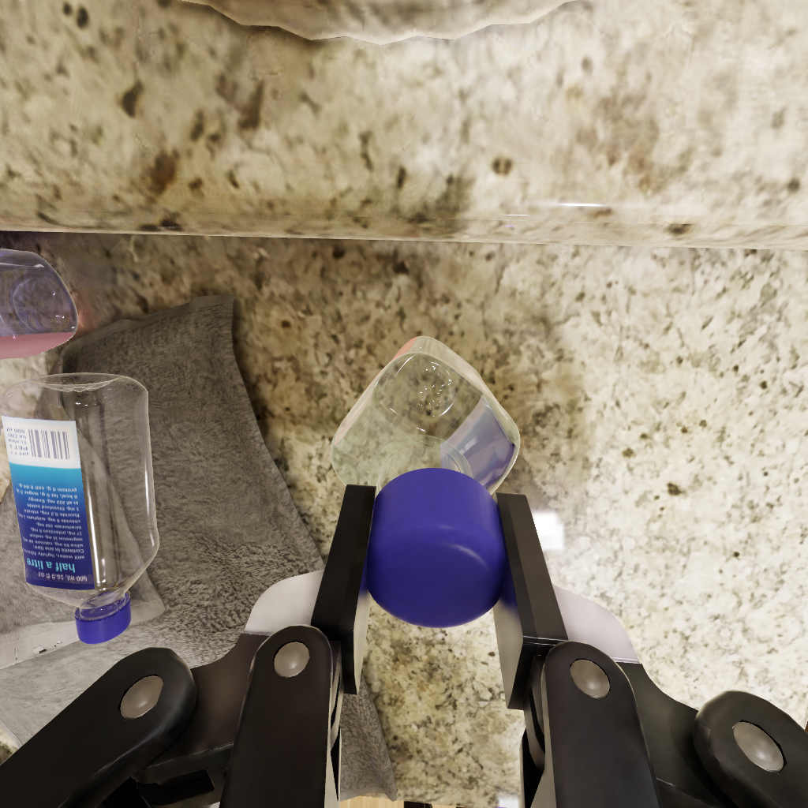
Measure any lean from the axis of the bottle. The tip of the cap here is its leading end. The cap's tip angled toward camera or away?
toward
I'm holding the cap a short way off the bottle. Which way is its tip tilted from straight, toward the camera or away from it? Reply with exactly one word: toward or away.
toward
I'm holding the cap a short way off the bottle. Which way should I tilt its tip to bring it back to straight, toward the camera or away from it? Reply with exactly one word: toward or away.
away
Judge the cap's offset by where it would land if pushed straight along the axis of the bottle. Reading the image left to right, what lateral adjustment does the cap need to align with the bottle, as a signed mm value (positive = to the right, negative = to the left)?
-4 mm
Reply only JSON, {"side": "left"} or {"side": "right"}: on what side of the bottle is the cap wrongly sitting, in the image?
{"side": "right"}
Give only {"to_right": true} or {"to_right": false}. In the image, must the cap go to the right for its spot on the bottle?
{"to_right": false}
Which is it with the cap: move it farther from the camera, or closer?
Move it farther from the camera, 1 mm.
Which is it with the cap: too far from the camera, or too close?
Too close to the camera, 1 mm.
